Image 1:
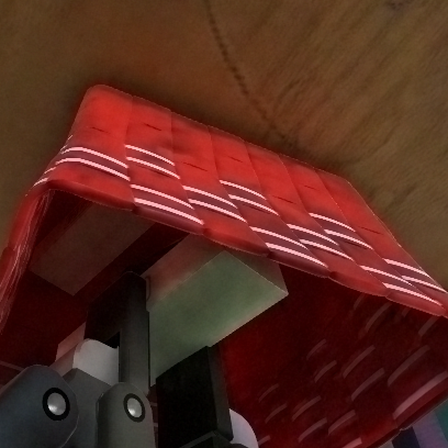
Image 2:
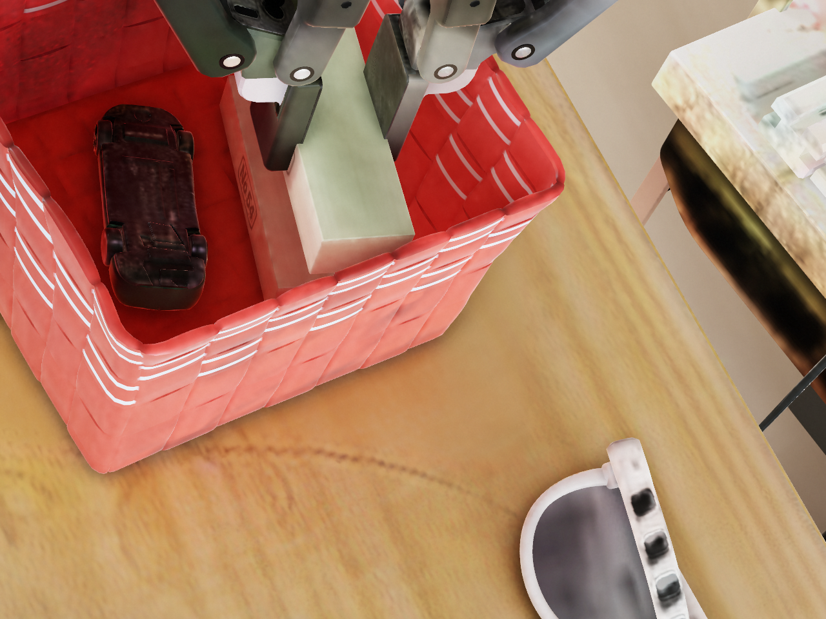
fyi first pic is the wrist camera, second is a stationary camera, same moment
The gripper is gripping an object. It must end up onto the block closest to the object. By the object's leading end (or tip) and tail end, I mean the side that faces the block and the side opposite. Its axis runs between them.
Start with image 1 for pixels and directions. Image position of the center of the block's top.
[101, 235]
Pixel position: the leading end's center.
[157, 302]
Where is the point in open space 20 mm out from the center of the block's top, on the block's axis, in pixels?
[96, 269]
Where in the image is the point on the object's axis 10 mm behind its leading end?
[158, 329]
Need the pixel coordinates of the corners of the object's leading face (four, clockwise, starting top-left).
[58, 344], [216, 210], [275, 254], [113, 372]
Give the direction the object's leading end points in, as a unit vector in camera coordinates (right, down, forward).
[0.03, -0.55, 0.84]
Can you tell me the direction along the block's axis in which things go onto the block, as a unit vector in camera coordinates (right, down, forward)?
[0.03, -0.54, 0.84]
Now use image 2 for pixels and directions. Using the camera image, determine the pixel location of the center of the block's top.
[294, 176]
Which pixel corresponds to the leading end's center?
[321, 149]
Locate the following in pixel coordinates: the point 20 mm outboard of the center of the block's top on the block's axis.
[309, 135]
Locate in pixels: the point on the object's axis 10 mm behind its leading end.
[330, 126]
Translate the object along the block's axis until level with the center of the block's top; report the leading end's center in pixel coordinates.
[282, 249]
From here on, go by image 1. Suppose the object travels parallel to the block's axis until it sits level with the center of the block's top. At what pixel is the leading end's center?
[156, 211]
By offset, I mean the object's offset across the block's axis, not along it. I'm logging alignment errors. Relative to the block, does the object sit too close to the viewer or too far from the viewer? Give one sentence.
It sits too close to the viewer.
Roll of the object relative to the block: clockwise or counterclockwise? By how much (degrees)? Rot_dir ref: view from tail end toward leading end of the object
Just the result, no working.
counterclockwise, 1 degree
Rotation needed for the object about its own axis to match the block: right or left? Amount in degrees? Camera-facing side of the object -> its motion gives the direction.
right, 1 degree
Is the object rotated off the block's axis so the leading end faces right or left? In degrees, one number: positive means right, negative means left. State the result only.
0
